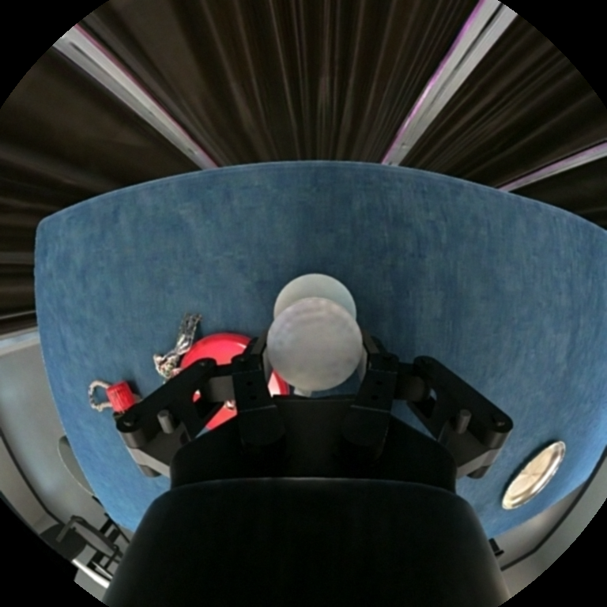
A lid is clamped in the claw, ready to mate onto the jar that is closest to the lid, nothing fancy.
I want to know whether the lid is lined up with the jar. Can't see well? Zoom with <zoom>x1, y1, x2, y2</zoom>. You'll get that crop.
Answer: <zoom>210, 250, 420, 460</zoom>
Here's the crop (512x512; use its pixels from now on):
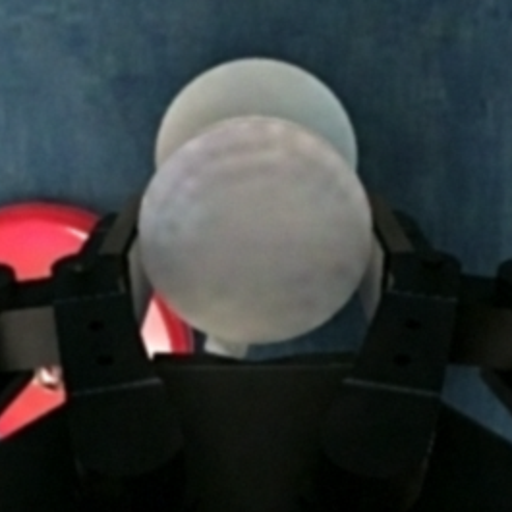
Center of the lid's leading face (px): [255, 226]
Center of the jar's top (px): [256, 160]
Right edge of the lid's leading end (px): [365, 226]
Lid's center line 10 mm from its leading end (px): [255, 238]
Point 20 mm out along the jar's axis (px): [255, 176]
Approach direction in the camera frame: [0.05, -0.12, 0.99]
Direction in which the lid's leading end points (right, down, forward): [0.05, -0.12, 0.99]
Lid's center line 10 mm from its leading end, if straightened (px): [255, 238]
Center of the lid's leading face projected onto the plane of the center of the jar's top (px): [255, 220]
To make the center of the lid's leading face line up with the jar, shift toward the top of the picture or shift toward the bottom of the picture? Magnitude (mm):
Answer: 14.9 mm up
